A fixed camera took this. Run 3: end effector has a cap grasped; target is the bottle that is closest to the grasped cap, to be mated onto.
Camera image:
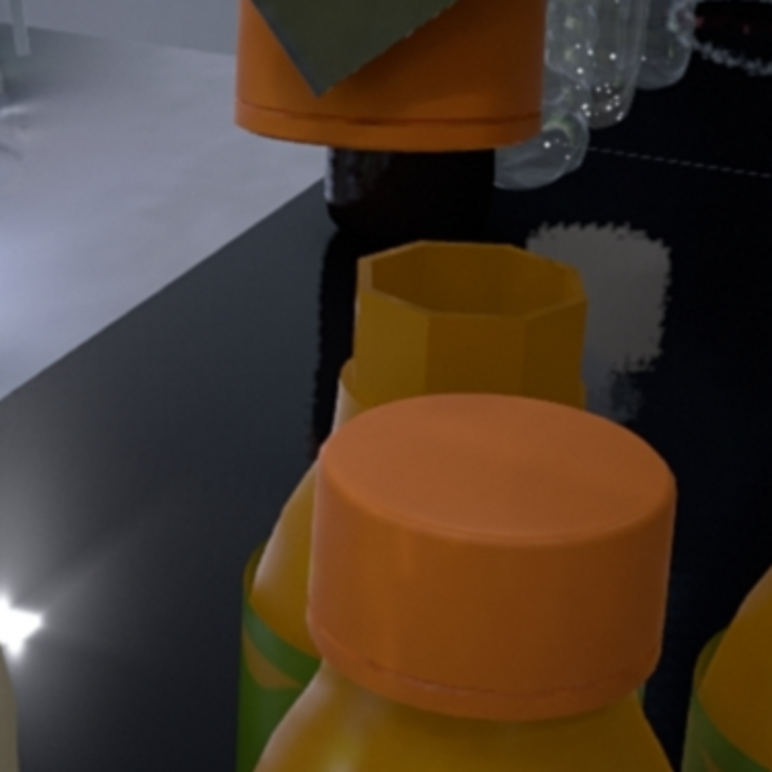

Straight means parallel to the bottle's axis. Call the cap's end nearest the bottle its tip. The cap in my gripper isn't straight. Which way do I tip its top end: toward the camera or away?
Toward the camera.
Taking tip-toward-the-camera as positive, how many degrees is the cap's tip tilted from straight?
8.3 degrees
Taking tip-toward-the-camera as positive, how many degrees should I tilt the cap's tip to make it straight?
-8.3 degrees
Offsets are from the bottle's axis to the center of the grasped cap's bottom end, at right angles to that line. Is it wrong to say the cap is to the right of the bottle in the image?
Yes
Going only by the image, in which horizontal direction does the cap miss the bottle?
Leftward
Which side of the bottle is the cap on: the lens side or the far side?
the lens side
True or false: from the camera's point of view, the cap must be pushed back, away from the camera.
True
